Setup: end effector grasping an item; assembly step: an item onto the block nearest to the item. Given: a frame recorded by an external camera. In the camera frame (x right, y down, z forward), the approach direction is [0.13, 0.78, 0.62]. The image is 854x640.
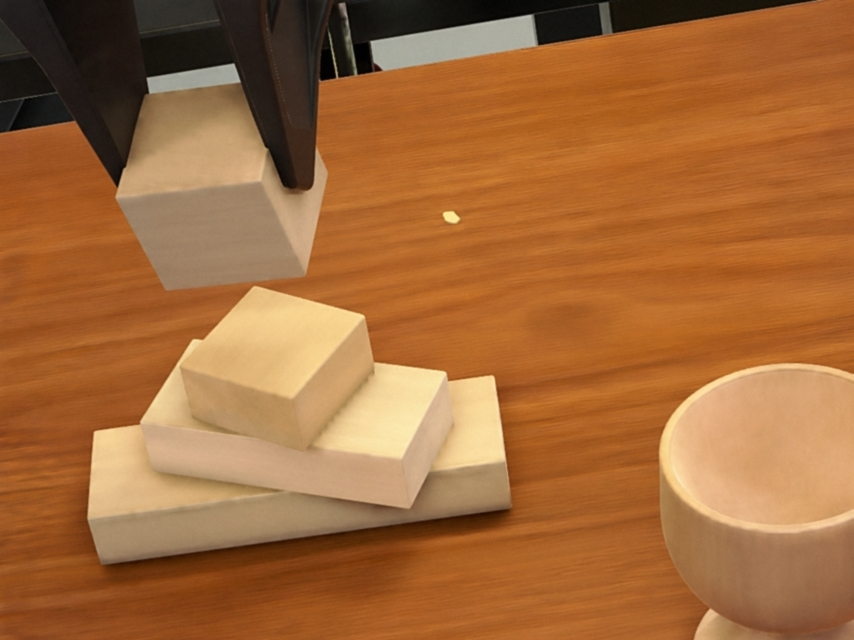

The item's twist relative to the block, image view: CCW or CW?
CCW

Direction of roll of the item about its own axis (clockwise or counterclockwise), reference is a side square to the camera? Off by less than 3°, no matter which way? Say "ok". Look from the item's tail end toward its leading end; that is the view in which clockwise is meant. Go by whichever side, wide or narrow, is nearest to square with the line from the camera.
Clockwise

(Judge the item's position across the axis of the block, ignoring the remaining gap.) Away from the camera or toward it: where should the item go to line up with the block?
Away from it

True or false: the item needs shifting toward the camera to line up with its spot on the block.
False

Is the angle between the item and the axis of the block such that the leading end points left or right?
Right

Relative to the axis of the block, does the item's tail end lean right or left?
Left

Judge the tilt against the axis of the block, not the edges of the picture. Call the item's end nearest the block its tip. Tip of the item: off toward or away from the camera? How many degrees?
Away, 7°

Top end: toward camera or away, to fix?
away

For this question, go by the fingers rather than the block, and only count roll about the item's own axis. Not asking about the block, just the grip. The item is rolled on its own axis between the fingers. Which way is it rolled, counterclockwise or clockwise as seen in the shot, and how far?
Clockwise, 2°

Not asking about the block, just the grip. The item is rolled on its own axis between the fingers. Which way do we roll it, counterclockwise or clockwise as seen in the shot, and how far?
Counterclockwise, 2°

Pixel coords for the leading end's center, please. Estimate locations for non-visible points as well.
(248, 232)

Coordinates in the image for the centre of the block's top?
(272, 339)

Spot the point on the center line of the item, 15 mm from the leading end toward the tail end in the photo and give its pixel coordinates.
(222, 181)

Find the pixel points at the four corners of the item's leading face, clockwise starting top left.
(191, 188), (329, 173), (307, 278), (165, 292)

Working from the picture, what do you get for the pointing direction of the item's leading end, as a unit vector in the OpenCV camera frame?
[0.28, 0.64, 0.71]

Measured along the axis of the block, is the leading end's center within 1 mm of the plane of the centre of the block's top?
No

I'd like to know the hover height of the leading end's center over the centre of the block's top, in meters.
0.029

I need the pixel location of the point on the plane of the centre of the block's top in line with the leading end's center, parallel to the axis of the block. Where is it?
(272, 341)
